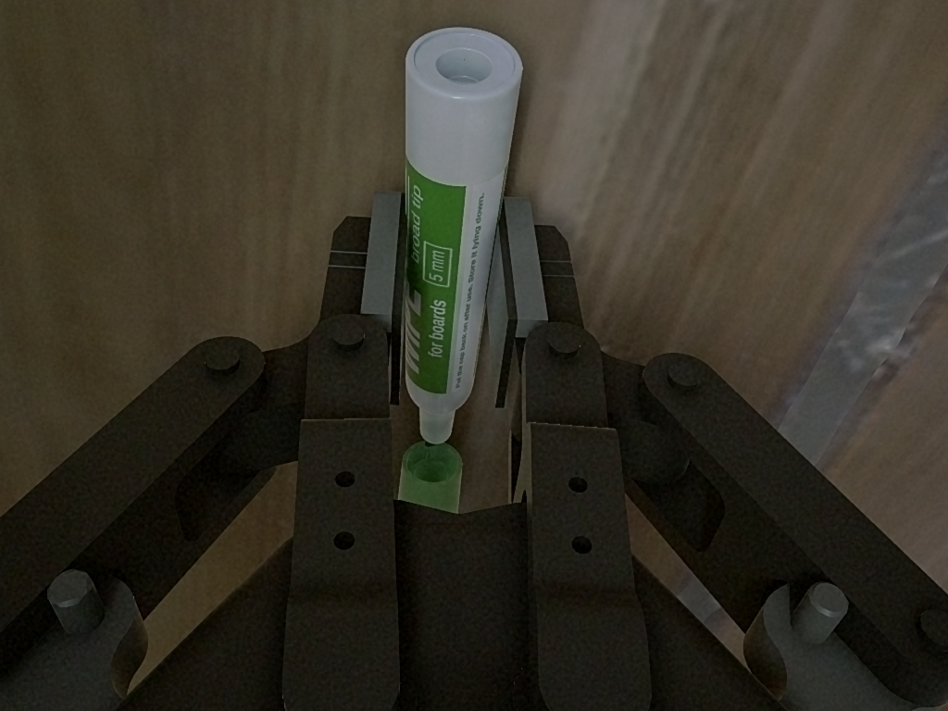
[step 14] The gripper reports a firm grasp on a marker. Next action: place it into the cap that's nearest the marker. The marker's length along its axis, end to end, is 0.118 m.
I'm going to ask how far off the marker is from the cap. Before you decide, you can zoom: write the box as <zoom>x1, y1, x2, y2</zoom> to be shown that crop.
<zoom>330, 330, 520, 520</zoom>
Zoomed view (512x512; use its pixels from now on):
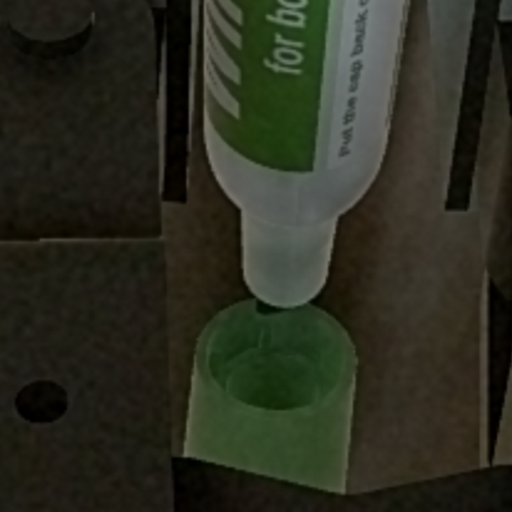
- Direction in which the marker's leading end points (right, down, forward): [-0.08, 0.59, 0.80]
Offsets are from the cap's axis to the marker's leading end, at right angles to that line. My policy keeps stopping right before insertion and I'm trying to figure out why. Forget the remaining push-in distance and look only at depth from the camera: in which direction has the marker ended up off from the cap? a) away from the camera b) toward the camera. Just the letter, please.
a
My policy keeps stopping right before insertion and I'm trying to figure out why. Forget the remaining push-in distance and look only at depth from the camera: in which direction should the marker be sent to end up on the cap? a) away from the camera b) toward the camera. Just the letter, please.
b
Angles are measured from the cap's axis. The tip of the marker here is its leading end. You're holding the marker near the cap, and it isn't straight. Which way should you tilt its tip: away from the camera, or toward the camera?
toward
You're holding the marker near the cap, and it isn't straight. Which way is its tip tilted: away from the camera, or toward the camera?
away
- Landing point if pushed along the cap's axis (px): [272, 313]
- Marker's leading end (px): [272, 309]
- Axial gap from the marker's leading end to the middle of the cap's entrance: 0.5 mm
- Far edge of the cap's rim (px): [281, 304]
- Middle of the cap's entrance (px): [276, 355]
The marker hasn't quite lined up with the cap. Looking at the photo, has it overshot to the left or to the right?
It has overshot to the left.
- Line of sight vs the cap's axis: 41 degrees
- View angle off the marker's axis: 30 degrees
